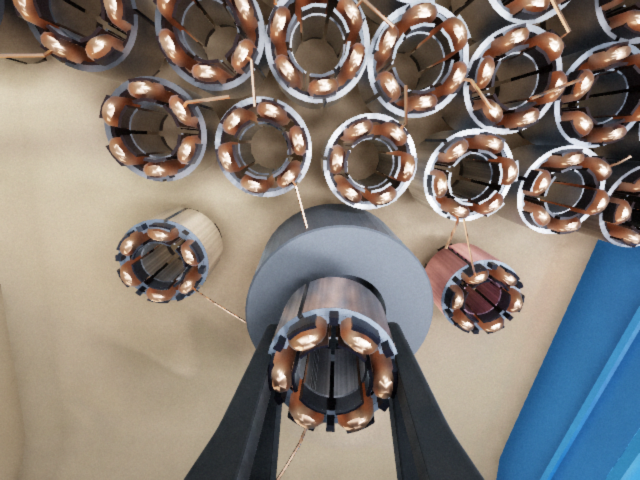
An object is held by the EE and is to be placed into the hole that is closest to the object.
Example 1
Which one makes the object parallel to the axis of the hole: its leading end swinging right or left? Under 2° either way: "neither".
left
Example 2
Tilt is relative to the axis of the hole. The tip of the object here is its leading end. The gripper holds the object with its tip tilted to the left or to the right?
The tip is tilted to the right.
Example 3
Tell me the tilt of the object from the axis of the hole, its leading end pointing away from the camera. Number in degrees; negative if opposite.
5
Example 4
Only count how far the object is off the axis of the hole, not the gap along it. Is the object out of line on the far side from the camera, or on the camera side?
On the camera side, 7 mm.
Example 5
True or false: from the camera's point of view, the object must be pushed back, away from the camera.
True
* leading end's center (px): [333, 319]
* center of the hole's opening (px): [340, 316]
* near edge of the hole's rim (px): [333, 275]
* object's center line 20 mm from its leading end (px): [332, 351]
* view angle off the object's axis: 28°
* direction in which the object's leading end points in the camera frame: [0.06, -0.24, 0.97]
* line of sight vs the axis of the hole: 33°
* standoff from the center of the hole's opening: 12 mm
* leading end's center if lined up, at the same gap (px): [343, 334]
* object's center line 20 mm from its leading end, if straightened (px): [339, 355]
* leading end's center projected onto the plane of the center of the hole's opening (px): [331, 303]
